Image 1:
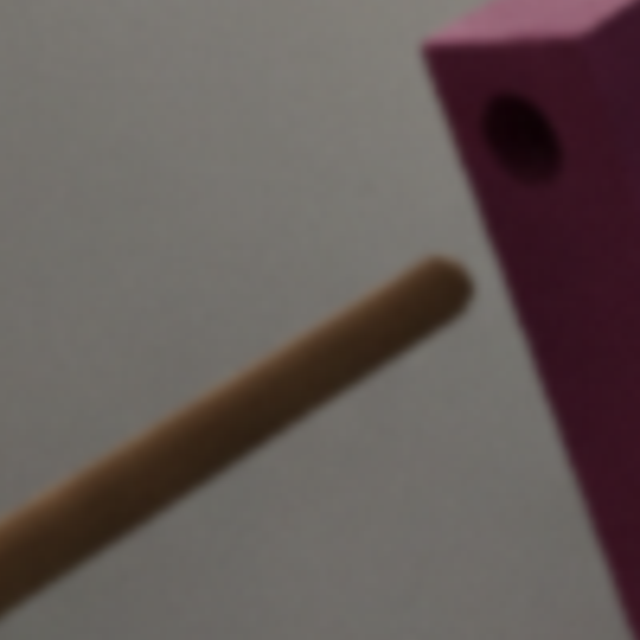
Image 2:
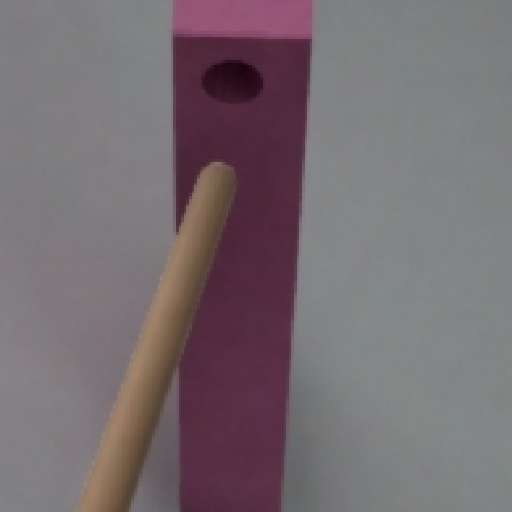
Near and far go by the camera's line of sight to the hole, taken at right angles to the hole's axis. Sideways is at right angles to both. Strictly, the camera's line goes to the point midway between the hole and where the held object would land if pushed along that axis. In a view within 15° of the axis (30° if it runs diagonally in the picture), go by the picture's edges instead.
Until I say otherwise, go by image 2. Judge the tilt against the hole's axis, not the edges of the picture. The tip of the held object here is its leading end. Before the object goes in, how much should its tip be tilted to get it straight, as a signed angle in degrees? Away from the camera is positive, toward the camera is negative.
+4°
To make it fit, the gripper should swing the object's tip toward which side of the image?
Left
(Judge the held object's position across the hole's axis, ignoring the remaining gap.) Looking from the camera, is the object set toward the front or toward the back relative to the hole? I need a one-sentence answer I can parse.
It is set toward the back.
